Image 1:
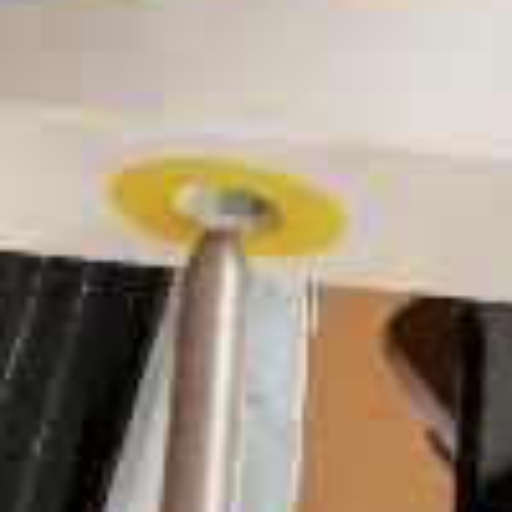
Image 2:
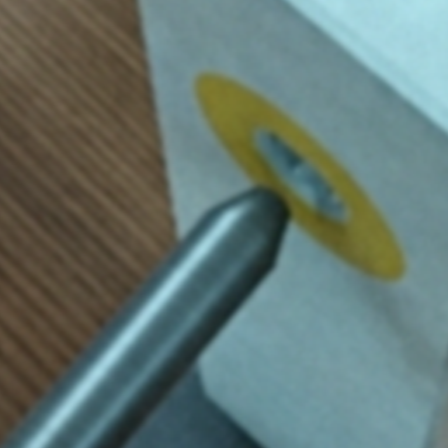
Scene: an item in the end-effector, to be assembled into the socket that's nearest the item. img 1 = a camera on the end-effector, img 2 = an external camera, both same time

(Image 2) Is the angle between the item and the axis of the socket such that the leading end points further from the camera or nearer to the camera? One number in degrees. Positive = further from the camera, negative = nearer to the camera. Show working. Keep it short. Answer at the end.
If it were straight, the item would be seen about 75° from end-on
It's seen about 71° from end-on
Its tail end leans 75 - 71 = 4° nearer to the camera, so its leading end points further from the camera
Final answer: 4
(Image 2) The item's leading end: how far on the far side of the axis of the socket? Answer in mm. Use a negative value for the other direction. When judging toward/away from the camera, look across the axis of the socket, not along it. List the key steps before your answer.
Image 2: leading end at [275, 198], socket at [297, 176]
Image 1: leading end at [221, 233], socket at [226, 209]
Let g be the gap along the axis, d the offset away from image 2's camera, and s the offset to the right in image 2
s ≈ -0.1 mm
In image 2 it looks 2.8 mm out along the axis: 0.96 g + 0.27 d = 2.8
In image 1 it looks -0.2 mm across the axis (right is positive): -1.0 d - 0.07 s = -0.2
Solving: g = 2.9 mm, d = 0.2 mm
Final answer: 0.2
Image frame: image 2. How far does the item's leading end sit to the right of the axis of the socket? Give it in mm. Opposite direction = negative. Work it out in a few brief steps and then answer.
Leading end at [275, 198], socket at [297, 176]
Gap along the axis ≈ 2.9 mm
Pushed straight in, it lands at [296, 176]
Its miss has a component of 0.8 px to the left
Scale that way ≈ 11.07 px/mm
Offset = 0.8 / 11.07 = 0.1 mm
Final answer: -0.1
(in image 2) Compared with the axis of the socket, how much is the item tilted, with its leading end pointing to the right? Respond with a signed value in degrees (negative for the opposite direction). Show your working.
Leading end at [275, 198]
20 mm back along its center line: [132, 365]
If it were straight, that would be at [121, 360]
The difference has a component of 11.7 px to the right
At about 11.58 px/mm, that's 11.7 / 11.58 = 1.0 mm
Its tail end leans asin(1.0 / 20) = 3° that way, so its leading end points to the left
Final answer: -3
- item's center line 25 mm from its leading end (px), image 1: [202, 465]
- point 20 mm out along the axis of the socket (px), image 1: [197, 386]
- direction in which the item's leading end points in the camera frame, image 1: [0.09, -0.94, 0.34]
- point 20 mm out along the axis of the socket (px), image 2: [144, 336]
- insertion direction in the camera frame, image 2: [0.67, -0.68, 0.29]
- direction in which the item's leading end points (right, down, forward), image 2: [0.62, -0.69, 0.37]
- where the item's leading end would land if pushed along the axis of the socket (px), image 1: [225, 209]
